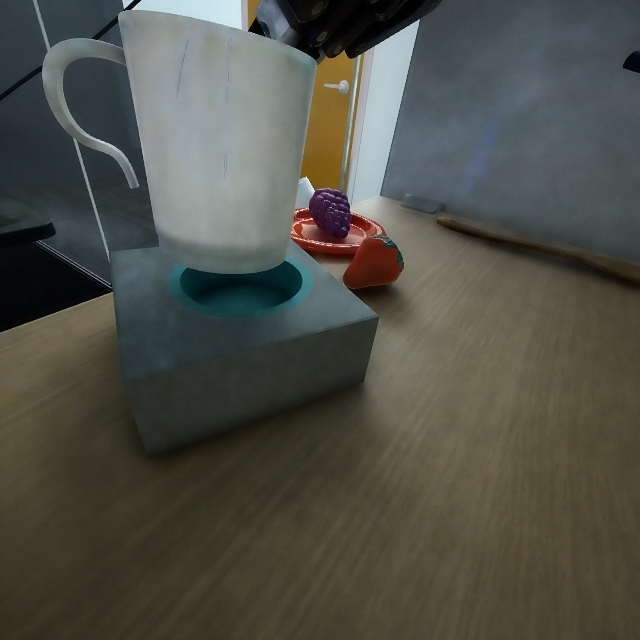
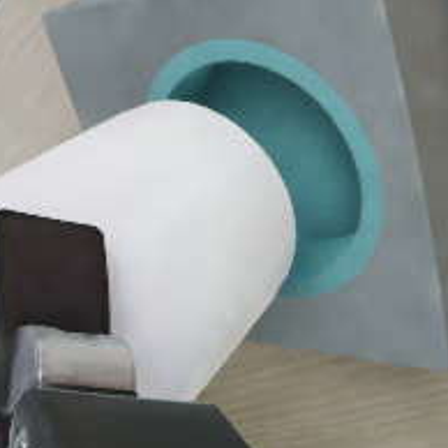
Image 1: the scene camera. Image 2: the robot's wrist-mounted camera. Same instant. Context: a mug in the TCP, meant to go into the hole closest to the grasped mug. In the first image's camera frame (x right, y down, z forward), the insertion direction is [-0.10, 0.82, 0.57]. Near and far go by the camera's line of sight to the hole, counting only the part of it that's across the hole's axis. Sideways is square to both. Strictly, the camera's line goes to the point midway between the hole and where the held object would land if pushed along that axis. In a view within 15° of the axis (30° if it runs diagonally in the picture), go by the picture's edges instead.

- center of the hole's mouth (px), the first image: (243, 277)
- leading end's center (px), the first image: (226, 248)
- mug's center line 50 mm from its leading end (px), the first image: (227, 140)
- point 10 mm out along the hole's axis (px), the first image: (242, 261)
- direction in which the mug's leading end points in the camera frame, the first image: [-0.16, 0.85, 0.51]
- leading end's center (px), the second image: (192, 210)
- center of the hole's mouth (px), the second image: (253, 176)
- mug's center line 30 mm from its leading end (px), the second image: (129, 265)
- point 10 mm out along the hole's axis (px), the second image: (234, 193)
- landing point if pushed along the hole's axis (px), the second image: (229, 179)
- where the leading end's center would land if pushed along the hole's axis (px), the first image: (228, 280)
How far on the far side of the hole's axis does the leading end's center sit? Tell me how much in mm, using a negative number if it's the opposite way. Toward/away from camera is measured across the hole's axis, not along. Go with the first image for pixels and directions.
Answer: -3.4
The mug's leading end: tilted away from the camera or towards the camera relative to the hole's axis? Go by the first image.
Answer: towards
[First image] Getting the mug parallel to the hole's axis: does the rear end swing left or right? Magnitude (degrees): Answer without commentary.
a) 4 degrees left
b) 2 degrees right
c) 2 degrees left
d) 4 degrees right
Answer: a
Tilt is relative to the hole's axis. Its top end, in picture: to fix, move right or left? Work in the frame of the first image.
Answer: left
